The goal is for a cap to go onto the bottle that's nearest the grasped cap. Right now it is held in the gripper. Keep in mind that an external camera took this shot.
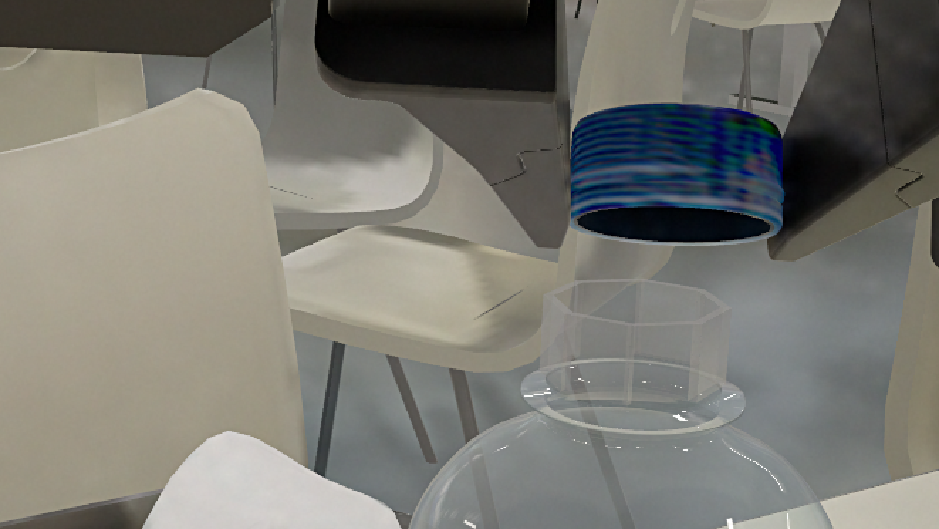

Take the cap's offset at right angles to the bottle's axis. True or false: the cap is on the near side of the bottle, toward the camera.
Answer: False

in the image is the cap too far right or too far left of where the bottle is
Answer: too far right

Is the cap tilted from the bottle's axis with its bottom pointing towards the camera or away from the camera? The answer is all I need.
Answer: Towards

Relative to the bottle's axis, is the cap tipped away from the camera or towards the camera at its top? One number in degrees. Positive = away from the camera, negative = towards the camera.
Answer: 23.4

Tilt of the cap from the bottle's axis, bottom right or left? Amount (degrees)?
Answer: Right, 1.4 degrees

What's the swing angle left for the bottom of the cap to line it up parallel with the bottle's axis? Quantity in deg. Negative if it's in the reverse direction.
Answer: 1.4
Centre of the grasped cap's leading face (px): [673, 227]
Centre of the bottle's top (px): [636, 301]
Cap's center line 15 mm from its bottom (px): [676, 130]
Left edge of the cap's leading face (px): [565, 223]
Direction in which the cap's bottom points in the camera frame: [-0.06, 0.99, -0.14]
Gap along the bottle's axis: 0.0094 m
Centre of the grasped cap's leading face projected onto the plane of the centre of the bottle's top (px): [669, 287]
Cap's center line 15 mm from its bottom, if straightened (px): [679, 128]
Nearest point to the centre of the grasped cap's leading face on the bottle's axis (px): [640, 239]
